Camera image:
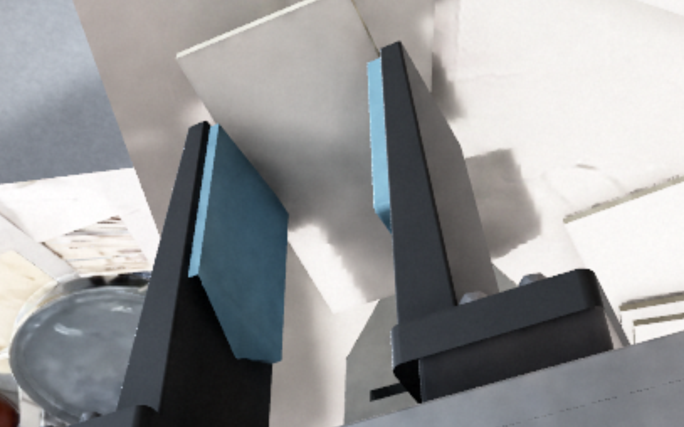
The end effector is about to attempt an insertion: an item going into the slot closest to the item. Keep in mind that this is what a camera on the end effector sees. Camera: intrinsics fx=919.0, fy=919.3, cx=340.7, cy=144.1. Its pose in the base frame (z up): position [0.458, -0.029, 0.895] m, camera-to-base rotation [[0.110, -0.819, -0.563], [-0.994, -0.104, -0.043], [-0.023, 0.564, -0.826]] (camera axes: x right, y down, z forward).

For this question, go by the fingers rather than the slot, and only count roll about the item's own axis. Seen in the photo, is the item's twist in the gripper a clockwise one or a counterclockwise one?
It's a counterclockwise twist.

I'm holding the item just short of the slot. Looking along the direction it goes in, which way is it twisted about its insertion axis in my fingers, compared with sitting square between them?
Counterclockwise

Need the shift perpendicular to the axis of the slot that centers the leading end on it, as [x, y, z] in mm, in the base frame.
[-0.6, 1.0, 4.9]

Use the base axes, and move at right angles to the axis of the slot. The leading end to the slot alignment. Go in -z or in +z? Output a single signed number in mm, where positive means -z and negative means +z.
-5

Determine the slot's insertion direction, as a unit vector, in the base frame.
[-0.86, -0.51, 0.00]

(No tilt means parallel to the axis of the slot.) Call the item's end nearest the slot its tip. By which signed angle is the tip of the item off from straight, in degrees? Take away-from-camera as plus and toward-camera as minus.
-2°

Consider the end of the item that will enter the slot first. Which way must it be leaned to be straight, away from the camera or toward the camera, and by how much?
Away from the camera, 2°

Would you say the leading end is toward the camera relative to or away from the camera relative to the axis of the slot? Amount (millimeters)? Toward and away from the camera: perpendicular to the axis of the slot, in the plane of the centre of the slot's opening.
Away, 4 mm

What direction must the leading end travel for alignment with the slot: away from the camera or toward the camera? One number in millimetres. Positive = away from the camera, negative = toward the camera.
-4
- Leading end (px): (405, 287)
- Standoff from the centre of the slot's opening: 25 mm
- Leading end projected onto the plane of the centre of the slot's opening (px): (445, 359)
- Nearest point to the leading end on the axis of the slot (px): (401, 304)
